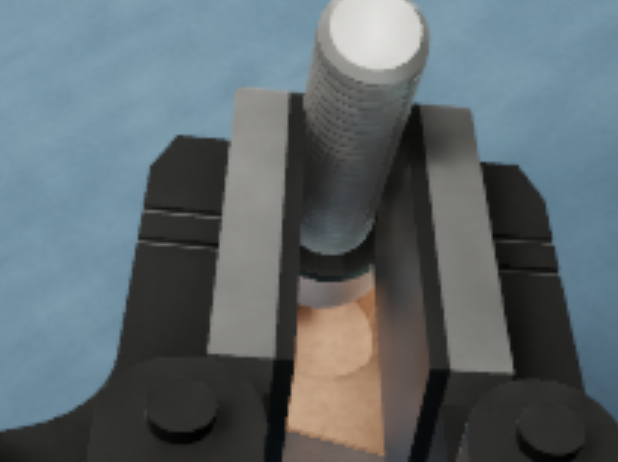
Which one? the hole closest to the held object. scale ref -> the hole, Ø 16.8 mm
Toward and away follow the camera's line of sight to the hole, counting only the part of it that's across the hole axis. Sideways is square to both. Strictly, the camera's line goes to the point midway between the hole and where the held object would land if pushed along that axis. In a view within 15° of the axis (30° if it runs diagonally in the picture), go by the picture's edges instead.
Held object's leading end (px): x=320, y=247
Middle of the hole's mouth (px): x=324, y=314
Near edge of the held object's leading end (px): x=293, y=305
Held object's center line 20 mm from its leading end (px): x=338, y=175
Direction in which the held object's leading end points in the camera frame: [-0.16, 0.38, 0.91]
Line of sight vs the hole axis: 20.3°
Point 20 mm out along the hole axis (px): x=350, y=261
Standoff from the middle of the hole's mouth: 0.021 m
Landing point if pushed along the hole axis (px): x=296, y=303
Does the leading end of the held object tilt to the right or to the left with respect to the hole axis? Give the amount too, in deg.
3.2° right
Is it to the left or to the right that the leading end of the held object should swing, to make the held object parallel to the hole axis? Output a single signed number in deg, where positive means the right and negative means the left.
-3.2
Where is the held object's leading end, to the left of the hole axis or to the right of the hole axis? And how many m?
0.004 m left
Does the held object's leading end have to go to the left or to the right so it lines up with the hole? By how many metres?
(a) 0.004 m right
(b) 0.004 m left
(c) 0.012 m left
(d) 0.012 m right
a
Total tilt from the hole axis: 3.3°
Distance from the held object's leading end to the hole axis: 0.004 m
